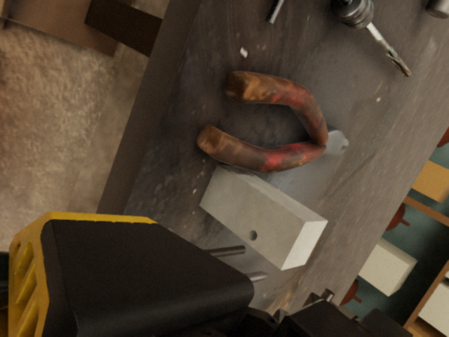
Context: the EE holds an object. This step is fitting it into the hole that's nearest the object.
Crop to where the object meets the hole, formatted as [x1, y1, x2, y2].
[190, 200, 290, 300]
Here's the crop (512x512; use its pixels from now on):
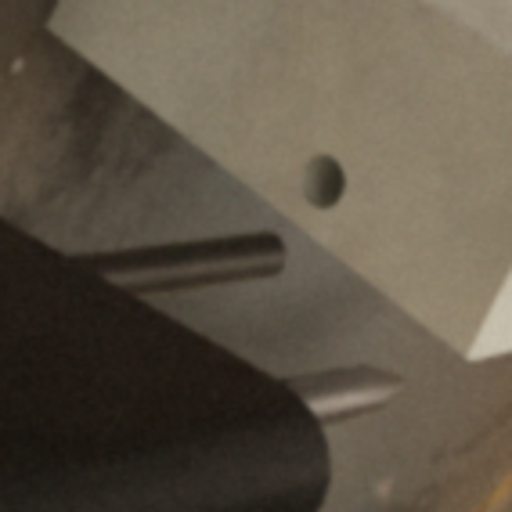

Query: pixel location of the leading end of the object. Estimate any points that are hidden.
[271, 254]

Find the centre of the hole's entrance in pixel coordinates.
[322, 181]

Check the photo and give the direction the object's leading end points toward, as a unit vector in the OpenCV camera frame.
[0.62, 0.12, 0.78]

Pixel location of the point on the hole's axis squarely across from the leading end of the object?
[249, 188]

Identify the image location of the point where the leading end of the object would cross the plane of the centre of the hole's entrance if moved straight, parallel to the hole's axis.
[344, 243]

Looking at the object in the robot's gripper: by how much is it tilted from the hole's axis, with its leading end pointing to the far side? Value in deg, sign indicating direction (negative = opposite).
-0.2

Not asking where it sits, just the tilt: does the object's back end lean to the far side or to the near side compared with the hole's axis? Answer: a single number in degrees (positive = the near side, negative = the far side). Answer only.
-0.2

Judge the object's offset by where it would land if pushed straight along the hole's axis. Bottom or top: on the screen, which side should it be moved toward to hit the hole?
top

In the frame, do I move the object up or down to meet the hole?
up

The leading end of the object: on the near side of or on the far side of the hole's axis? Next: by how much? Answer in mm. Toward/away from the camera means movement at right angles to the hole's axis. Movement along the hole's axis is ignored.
near side, 1.9 mm

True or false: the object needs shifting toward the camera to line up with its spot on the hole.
False

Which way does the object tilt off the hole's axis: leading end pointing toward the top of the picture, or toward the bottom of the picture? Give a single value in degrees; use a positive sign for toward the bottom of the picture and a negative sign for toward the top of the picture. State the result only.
1.4

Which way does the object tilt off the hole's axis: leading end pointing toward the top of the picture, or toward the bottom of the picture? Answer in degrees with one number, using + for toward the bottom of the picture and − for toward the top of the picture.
1.4
